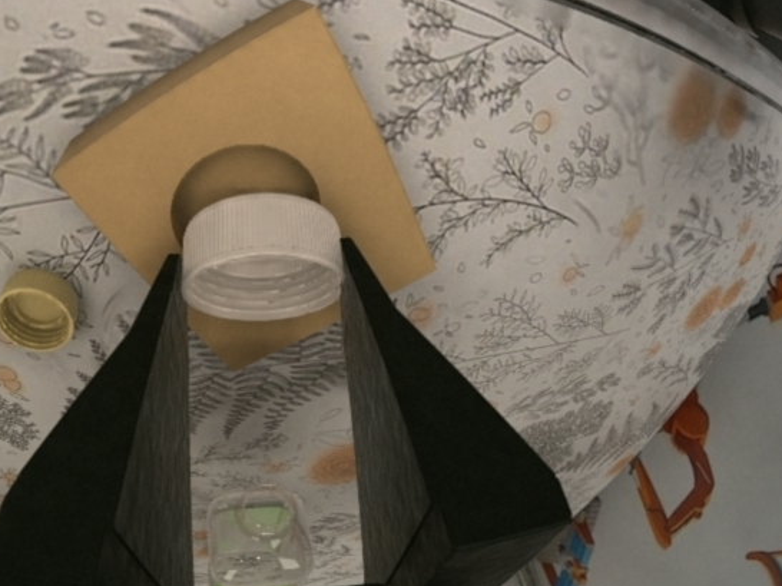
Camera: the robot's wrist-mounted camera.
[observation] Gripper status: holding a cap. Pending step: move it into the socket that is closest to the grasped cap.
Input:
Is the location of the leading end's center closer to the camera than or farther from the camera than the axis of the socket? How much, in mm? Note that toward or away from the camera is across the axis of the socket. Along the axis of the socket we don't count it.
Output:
1 mm farther

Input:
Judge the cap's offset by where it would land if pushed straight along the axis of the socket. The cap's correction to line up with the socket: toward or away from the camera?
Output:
Toward

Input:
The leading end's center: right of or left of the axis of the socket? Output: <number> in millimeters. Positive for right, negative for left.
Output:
3

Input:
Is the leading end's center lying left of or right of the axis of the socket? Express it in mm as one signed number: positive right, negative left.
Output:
3

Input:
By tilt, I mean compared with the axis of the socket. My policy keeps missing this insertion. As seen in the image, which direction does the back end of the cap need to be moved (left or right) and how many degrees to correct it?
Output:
Right, 9.0 degrees

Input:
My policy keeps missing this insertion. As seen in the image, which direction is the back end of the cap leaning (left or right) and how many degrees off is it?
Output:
Left, 9.0 degrees

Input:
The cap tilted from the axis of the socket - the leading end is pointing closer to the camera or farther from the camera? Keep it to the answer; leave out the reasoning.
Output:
closer

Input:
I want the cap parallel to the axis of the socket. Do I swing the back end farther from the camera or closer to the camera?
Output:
closer
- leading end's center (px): (261, 233)
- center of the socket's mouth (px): (246, 215)
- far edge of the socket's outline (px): (260, 273)
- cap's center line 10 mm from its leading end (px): (263, 268)
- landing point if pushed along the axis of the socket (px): (257, 216)
